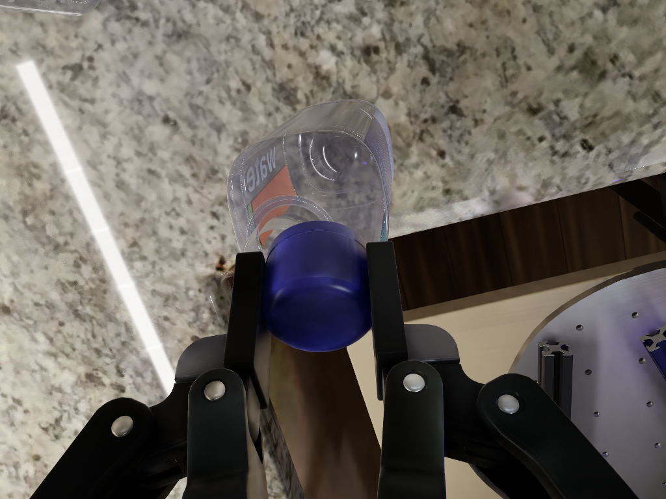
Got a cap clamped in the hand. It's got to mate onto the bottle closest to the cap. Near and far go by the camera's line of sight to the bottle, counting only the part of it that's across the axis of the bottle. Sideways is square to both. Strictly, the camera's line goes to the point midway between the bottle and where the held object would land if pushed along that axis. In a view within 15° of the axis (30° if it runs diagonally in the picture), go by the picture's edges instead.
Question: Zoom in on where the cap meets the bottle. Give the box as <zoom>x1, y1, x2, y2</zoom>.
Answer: <zoom>180, 100, 440, 360</zoom>
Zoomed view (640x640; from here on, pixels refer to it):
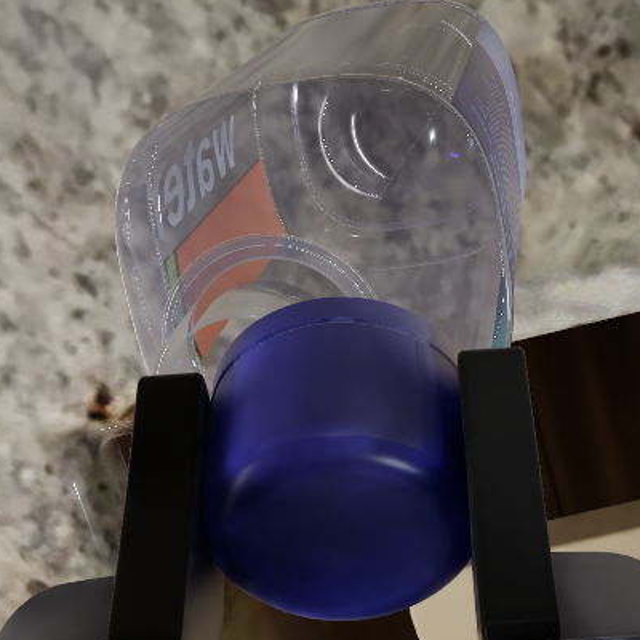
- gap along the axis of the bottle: 11.1 mm
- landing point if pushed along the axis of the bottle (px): [355, 363]
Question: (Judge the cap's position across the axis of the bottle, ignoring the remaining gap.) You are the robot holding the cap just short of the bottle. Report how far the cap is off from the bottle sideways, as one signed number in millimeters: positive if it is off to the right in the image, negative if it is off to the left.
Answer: +10.7 mm
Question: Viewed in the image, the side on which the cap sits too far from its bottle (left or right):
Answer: Right
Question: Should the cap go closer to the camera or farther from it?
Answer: Farther
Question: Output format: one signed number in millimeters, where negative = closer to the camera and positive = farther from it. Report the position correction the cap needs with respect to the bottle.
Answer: 10.8
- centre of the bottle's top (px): [246, 397]
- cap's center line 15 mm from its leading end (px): [342, 488]
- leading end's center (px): [342, 396]
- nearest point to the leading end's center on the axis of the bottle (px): [227, 432]
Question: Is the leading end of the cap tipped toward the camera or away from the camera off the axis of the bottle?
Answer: toward
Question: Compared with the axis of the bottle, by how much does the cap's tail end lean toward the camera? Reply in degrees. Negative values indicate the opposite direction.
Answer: -15
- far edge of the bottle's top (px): [210, 476]
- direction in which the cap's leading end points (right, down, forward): [-0.02, -0.66, 0.75]
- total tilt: 21°
